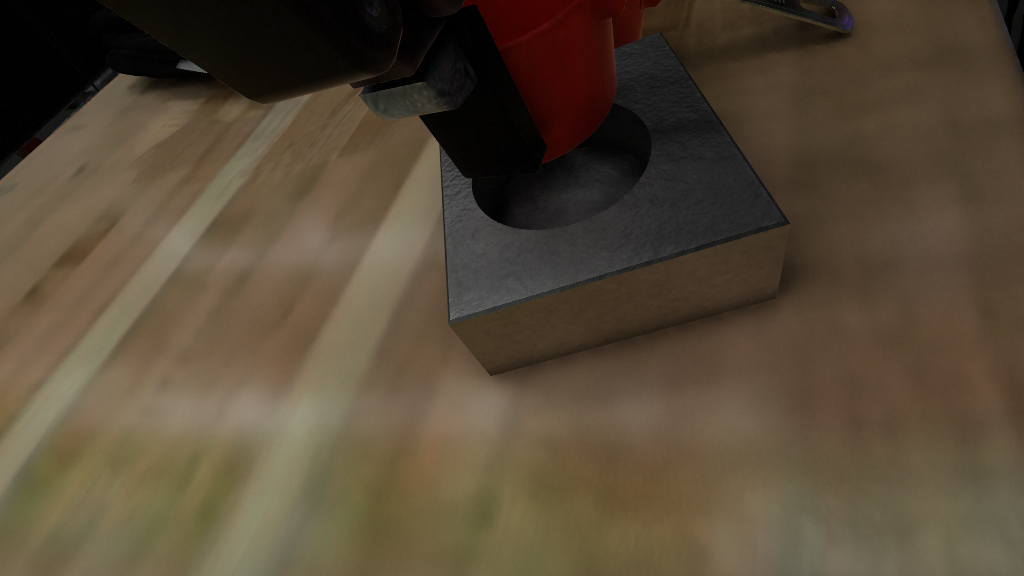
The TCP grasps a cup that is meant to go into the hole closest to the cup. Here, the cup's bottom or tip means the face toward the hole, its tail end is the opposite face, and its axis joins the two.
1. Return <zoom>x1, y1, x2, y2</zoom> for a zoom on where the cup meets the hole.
<zoom>360, 0, 750, 390</zoom>
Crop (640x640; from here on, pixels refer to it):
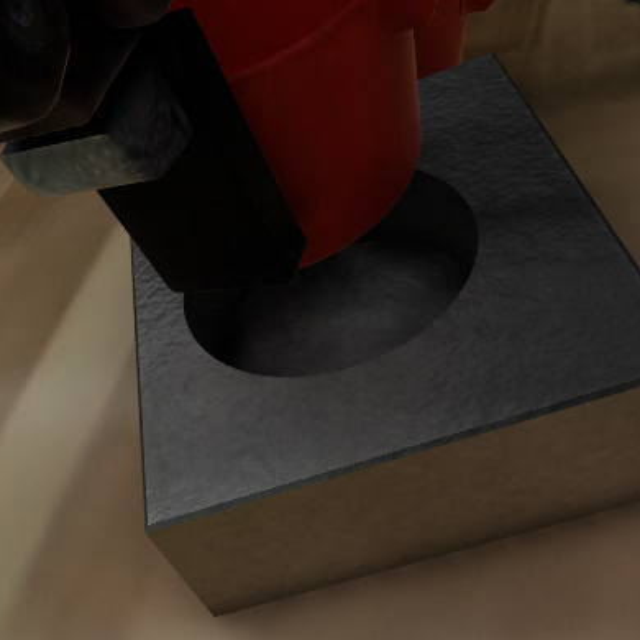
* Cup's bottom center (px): (274, 177)
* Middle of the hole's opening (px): (323, 261)
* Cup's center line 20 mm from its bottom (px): (240, 72)
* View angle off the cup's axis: 52.7 deg
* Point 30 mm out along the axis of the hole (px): (274, 106)
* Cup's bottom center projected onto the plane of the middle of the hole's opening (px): (293, 233)
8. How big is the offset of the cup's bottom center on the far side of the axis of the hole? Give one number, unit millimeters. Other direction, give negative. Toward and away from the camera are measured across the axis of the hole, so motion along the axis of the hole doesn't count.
10.6
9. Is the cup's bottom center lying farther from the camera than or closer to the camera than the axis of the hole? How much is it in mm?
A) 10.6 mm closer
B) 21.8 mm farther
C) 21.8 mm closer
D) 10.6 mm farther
D
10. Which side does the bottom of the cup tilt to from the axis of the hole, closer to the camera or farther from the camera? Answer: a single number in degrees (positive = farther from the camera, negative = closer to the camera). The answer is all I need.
4.7
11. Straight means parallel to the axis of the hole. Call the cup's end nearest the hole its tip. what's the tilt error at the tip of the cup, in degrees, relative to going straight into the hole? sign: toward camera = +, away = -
-4.7°
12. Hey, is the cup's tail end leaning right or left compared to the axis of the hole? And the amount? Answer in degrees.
1.0 deg right
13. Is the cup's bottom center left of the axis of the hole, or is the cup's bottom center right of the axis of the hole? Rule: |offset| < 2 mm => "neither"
Left
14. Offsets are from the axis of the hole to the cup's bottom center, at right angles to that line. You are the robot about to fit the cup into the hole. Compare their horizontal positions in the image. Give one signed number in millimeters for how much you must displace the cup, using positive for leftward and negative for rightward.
-3.4 mm
